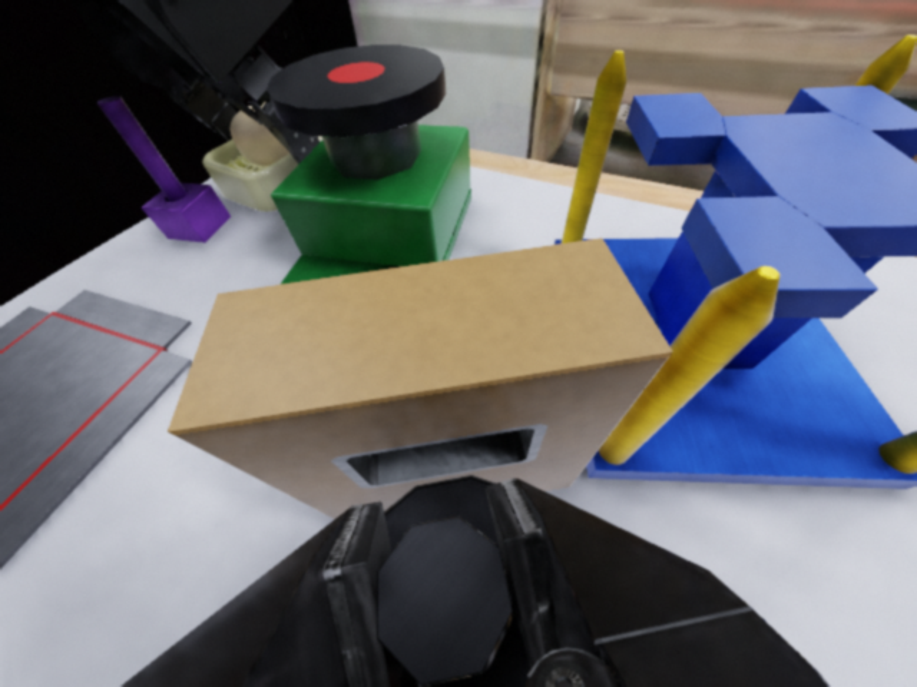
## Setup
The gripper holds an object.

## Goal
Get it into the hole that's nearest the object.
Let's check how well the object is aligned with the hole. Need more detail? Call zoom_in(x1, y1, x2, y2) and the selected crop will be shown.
zoom_in(140, 227, 600, 687)
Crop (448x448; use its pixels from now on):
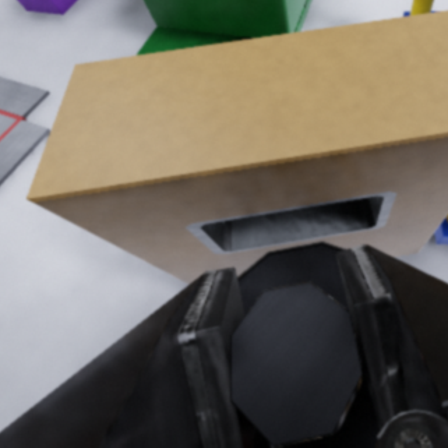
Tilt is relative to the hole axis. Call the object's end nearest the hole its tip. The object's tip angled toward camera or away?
away
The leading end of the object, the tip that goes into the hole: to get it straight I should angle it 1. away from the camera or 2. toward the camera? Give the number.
2
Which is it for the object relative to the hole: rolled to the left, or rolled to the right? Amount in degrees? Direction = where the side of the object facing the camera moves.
Left, 0.9 degrees
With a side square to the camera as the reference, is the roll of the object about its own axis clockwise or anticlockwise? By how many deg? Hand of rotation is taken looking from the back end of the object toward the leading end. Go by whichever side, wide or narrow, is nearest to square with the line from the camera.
Anticlockwise, 3.8 degrees
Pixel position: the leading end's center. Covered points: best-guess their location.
(300, 262)
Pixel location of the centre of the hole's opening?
(297, 226)
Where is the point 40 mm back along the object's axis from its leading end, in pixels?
(324, 437)
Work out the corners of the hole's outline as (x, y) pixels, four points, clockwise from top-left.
(197, 225), (384, 194), (375, 227), (225, 252)
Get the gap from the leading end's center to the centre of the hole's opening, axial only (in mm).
11.0 mm
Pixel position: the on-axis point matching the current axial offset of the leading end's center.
(301, 261)
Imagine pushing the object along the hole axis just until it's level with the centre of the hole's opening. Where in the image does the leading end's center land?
(296, 226)
